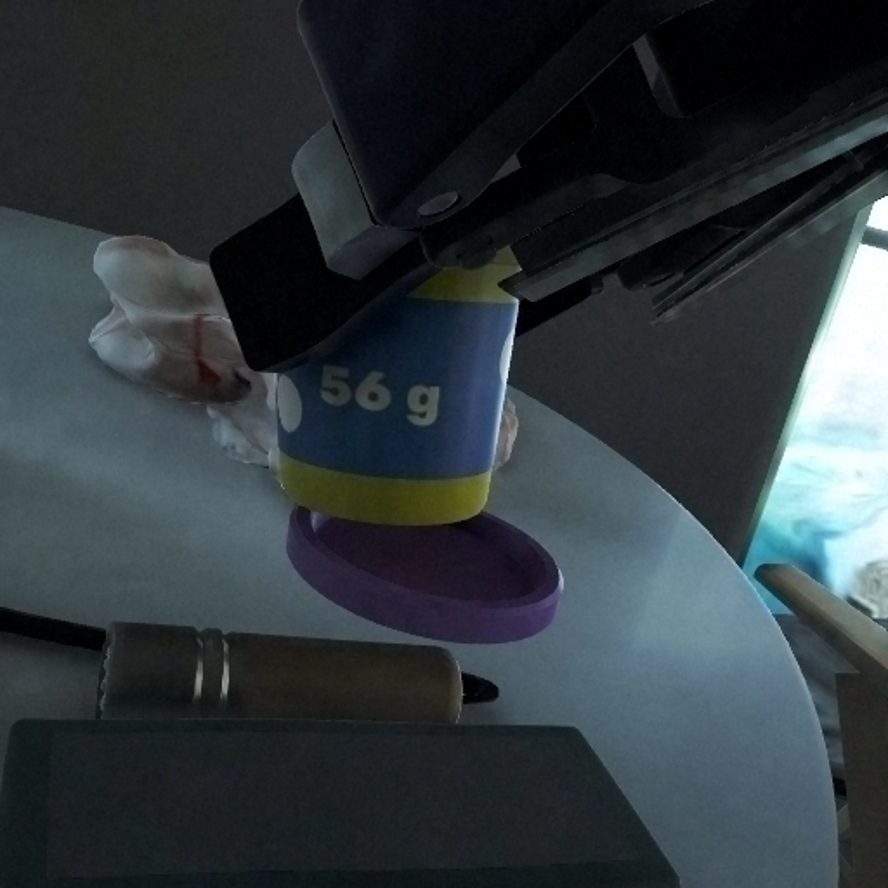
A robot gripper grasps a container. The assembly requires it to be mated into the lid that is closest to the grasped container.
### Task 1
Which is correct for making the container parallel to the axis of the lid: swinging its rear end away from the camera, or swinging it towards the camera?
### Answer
towards

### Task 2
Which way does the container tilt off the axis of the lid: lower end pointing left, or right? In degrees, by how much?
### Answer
right, 9°

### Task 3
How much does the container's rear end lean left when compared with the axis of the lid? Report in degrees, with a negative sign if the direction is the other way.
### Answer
9

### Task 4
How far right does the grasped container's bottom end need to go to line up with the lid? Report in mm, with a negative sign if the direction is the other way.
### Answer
10.2

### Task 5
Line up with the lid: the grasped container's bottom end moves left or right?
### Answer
right

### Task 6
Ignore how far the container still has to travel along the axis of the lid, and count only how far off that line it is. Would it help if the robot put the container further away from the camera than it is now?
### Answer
No

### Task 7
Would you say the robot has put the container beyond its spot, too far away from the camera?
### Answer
Yes

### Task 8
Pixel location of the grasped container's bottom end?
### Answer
[383, 496]

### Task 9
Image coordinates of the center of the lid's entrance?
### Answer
[430, 540]

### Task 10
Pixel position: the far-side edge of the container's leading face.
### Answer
[393, 472]

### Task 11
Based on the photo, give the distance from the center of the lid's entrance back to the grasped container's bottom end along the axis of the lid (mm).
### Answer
4.8 mm

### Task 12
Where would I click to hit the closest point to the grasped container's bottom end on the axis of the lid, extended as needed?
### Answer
[437, 516]

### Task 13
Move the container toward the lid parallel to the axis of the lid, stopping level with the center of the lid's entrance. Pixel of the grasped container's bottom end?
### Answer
[377, 520]
